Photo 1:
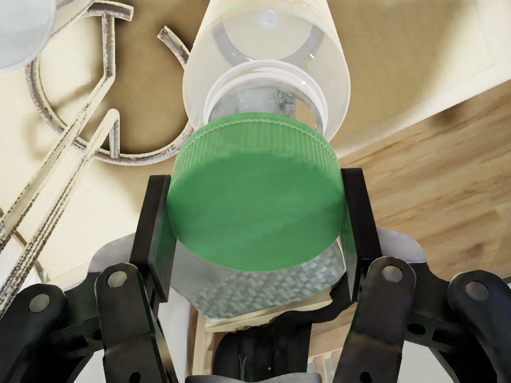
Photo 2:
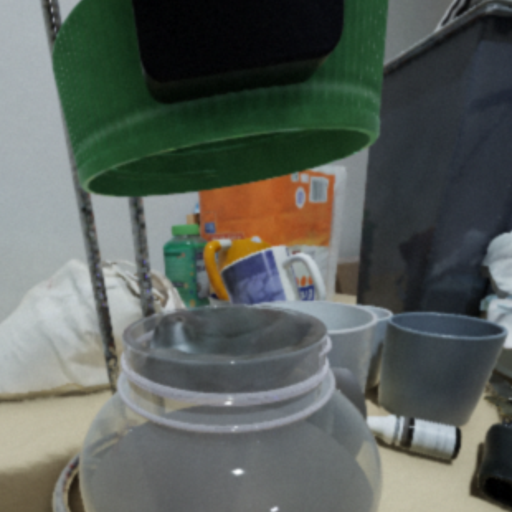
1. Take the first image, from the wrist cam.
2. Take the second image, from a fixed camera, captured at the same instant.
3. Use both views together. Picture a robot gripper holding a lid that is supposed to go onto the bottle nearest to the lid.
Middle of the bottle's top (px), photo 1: (264, 134)
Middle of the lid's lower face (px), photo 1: (256, 181)
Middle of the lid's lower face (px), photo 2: (221, 172)
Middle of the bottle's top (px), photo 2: (221, 324)
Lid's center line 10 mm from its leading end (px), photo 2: (216, 116)
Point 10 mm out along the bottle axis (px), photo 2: (221, 283)
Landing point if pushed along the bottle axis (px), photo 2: (224, 322)
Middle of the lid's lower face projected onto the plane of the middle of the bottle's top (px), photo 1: (259, 132)

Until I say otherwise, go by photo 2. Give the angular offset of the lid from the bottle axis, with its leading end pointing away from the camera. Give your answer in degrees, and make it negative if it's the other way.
1.0

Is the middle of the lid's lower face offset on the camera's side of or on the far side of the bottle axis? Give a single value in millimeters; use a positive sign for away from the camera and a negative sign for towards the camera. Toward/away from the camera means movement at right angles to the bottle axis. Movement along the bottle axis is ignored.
2.4

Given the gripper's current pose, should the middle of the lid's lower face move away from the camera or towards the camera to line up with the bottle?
Towards

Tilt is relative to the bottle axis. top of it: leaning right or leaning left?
left

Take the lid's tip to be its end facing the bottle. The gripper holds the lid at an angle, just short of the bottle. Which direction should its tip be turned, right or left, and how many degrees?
Left, 4.7 degrees

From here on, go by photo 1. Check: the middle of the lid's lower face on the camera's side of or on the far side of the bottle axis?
Camera's side

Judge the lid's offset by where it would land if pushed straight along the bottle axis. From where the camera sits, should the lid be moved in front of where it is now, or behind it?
behind

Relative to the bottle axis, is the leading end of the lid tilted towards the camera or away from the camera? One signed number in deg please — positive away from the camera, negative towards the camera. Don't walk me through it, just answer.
-4.7

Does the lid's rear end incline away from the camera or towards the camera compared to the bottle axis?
Away
